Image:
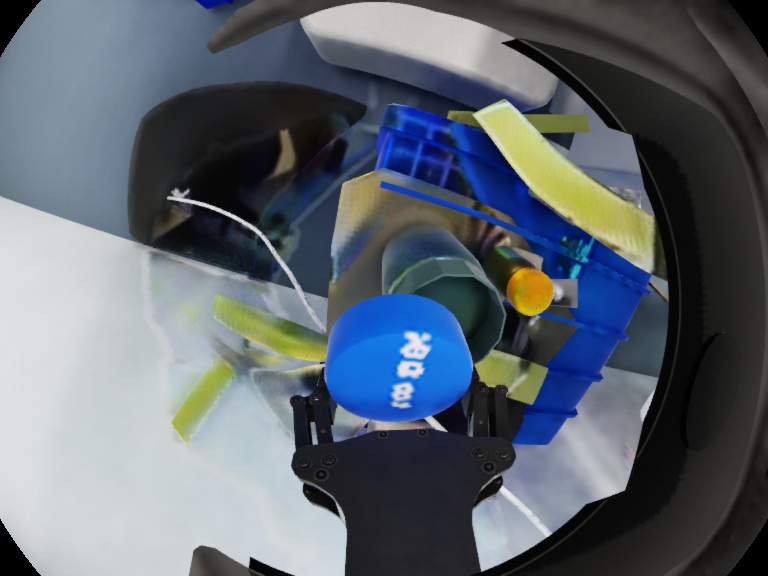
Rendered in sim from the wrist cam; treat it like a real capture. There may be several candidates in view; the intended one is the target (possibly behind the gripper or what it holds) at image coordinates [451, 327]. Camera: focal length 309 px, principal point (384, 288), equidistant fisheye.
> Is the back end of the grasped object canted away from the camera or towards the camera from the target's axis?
away
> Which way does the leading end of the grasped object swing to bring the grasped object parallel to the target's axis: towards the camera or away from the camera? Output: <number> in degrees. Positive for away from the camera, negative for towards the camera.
11
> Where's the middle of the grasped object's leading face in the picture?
(395, 347)
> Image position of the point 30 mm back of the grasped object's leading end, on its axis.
(399, 391)
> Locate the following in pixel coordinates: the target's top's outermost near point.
(441, 274)
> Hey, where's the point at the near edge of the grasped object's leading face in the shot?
(377, 294)
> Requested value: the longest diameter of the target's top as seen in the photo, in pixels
113 px
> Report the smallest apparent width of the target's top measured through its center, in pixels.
95 px
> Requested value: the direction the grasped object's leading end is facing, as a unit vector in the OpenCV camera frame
[-0.03, -0.56, 0.83]
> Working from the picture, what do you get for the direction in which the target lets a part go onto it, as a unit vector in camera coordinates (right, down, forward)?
[-0.01, -0.39, 0.92]
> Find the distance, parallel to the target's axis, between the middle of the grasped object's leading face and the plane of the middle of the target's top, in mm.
9.1 mm
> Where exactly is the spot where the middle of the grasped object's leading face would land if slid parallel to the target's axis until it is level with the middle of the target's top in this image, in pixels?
(395, 338)
